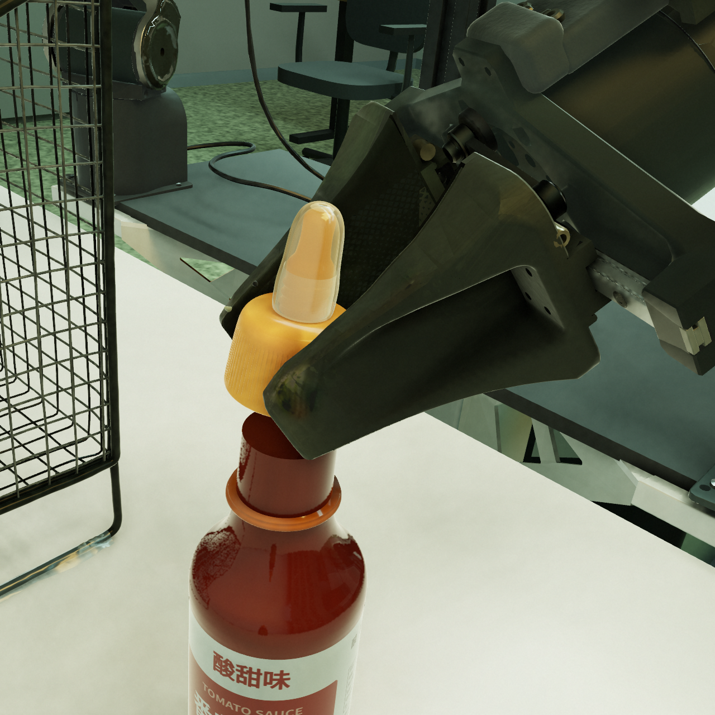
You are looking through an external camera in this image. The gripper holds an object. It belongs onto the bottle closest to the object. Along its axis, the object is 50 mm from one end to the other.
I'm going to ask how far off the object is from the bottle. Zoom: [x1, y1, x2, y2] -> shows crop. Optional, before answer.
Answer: [160, 150, 590, 580]
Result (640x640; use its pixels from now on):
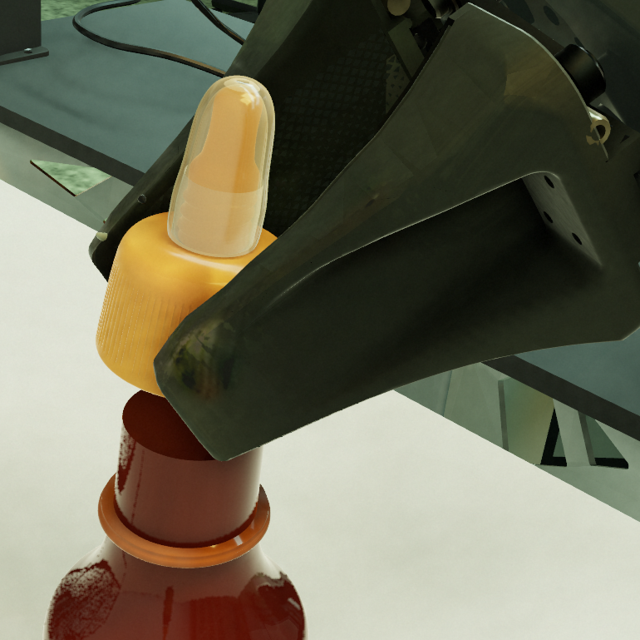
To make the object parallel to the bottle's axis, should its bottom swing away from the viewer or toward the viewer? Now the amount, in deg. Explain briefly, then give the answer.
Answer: If it were straight, the object would be seen about 59° from end-on
It's seen about 61° from end-on
Its upper end leans 61 - 59 = 2° away from the viewer, so its bottom points toward the viewer
=> away, 2°
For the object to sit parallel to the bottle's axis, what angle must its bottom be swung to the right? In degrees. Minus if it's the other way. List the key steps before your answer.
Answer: Bottom at (188, 354)
30 mm back along its center line: (220, 196)
If it were straight, that would be at (199, 195)
The difference has a component of 20.8 px to the right
At about 6.18 px/mm, that's 20.8 / 6.18 = 3.4 mm
Its upper end leans asin(3.4 / 30) = 7° that way, so its bottom points to the left
=> 7
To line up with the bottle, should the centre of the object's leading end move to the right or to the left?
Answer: right
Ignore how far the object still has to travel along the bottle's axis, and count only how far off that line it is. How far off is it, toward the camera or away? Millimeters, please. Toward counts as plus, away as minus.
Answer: -8.9 mm
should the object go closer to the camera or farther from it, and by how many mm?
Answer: closer to the camera, 8.9 mm
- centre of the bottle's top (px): (194, 417)
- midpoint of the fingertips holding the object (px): (149, 344)
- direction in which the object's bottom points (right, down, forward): [-0.21, 0.87, 0.44]
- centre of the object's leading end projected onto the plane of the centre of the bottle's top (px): (186, 388)
